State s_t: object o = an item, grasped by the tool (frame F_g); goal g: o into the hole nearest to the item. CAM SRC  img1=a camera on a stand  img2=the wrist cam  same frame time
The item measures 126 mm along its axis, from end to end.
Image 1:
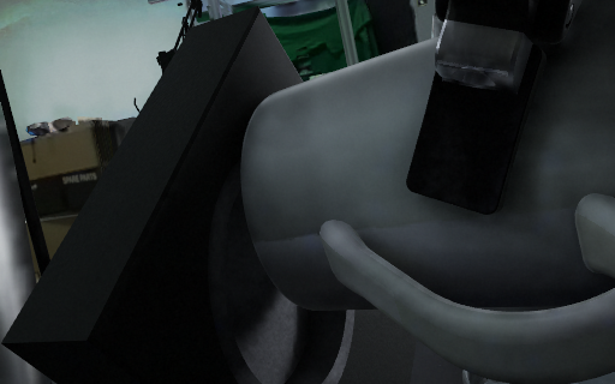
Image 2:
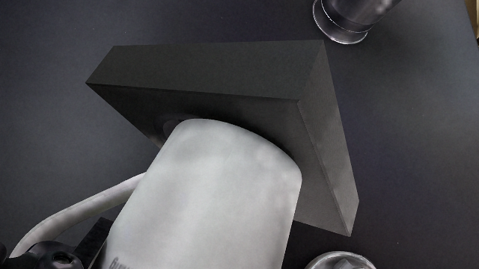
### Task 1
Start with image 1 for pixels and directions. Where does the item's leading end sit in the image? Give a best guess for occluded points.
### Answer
(300, 200)

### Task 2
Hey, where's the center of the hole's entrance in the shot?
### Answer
(293, 278)

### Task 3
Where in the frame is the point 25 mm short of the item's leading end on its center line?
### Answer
(370, 189)

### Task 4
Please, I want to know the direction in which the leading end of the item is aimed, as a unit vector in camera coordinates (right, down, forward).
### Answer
[-0.87, 0.15, 0.47]

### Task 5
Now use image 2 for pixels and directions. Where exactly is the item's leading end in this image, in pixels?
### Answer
(238, 156)

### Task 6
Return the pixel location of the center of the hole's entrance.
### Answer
(218, 156)

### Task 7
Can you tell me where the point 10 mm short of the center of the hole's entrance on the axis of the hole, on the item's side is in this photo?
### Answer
(211, 170)

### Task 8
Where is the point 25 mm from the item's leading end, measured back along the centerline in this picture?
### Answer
(219, 200)

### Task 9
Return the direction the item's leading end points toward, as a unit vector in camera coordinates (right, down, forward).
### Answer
[0.36, -0.84, 0.41]

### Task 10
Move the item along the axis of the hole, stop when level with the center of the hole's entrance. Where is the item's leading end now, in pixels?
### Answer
(240, 150)

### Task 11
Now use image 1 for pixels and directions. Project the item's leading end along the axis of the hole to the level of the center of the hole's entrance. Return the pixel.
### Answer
(291, 201)

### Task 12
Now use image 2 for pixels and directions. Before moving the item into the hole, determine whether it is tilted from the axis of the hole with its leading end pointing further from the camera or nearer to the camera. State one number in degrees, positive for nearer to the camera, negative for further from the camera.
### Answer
-1

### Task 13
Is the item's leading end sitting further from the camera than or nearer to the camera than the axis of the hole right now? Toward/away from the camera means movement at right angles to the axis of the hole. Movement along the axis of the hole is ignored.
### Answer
nearer

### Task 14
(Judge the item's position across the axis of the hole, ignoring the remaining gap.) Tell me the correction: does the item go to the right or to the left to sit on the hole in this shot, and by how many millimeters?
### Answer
To the left, 9.9 millimeters

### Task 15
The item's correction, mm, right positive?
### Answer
-9.9 mm

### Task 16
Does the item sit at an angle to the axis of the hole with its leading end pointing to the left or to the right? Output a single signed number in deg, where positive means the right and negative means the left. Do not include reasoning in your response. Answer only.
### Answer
-1
